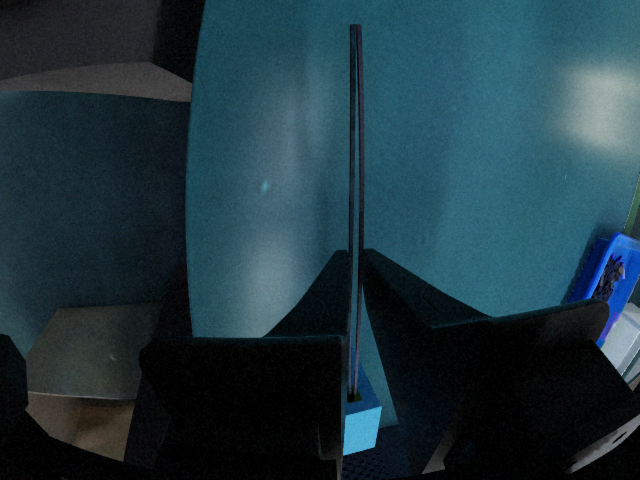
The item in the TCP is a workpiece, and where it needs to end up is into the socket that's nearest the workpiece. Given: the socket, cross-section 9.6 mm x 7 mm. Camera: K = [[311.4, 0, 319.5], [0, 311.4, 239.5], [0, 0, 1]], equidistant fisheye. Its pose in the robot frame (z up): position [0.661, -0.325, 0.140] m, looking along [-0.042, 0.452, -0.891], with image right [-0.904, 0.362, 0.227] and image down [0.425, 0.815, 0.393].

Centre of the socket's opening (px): (351, 394)
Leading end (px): (352, 390)
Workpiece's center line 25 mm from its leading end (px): (353, 360)
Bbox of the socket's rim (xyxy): [342, 385, 361, 402]
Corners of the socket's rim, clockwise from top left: (342, 388), (355, 385), (361, 399), (347, 402)
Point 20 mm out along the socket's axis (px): (352, 368)
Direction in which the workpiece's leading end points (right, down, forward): [0.04, 0.87, 0.49]
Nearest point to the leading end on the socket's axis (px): (351, 391)
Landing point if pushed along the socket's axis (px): (352, 392)
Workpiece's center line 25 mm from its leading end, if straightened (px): (353, 356)
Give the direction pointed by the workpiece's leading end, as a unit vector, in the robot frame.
[0.31, 0.95, -0.08]
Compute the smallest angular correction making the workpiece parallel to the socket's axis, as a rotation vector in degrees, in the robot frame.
[5, -2, -1]
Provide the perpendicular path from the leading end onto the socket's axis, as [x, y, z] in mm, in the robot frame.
[0.5, -0.2, 0.6]
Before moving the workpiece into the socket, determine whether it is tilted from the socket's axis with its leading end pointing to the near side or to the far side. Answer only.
Far side
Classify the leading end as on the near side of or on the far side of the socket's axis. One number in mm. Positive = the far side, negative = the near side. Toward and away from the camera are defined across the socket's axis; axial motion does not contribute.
0.7
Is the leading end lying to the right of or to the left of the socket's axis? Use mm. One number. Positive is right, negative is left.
0.3
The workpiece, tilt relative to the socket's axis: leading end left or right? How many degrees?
0°
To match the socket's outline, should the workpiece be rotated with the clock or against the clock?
against
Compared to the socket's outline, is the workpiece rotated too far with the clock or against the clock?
with
